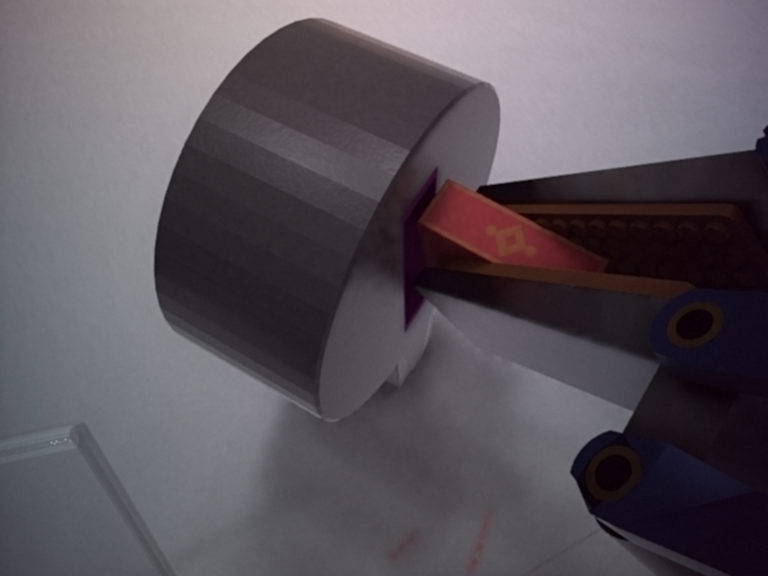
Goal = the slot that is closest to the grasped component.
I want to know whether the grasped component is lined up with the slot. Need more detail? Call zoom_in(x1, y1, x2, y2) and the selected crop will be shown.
zoom_in(320, 50, 620, 350)
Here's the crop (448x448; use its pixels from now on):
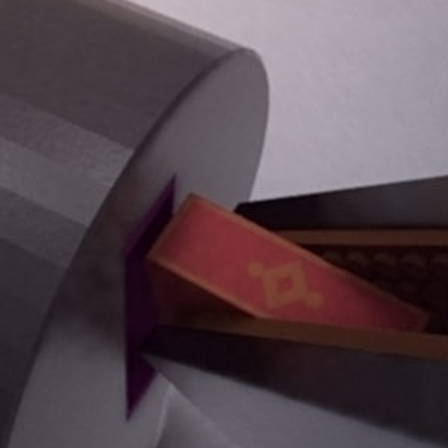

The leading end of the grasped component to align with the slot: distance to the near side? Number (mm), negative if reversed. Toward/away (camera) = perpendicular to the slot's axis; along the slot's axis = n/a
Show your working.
Leading end at (177, 299), slot at (147, 315)
Gap along the axis ≈ 3.3 mm
Pushed straight in, it lands at (156, 288)
Its miss has a component of 4.0 px to the near side
Scale that way ≈ 1.72 px/mm
Offset = 4.0 / 1.72 = 2.3 mm
Answer: -2.3

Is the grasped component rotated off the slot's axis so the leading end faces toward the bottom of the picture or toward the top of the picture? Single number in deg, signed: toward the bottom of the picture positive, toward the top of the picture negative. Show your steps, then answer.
Leading end at (177, 299)
10 mm back along its center line: (239, 333)
If it were straight, that would be at (241, 330)
The difference has a component of 4.0 px toward the bottom of the picture
At about 7.39 px/mm, that's 4.0 / 7.39 = 0.5 mm
Its back end leans asin(0.5 / 10) = 3° that way, so its leading end points toward the top of the picture
Answer: -3

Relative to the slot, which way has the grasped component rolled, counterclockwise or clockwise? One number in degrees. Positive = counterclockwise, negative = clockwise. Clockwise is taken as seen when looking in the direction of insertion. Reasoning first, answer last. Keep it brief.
Across its leading end, its midline runs from (156, 328) to (196, 269)
Matched to the slot, that would run from (156, 326) to (196, 272)
So it's rolled about 8° counterclockwise
Answer: 8

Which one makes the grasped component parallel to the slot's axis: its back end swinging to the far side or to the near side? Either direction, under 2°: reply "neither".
Far side

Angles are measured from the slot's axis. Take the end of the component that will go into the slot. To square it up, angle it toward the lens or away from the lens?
Toward the lens

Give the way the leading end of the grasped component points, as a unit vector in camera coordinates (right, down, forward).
[-0.82, -0.48, 0.31]

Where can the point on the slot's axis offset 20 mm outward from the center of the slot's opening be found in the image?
(275, 377)
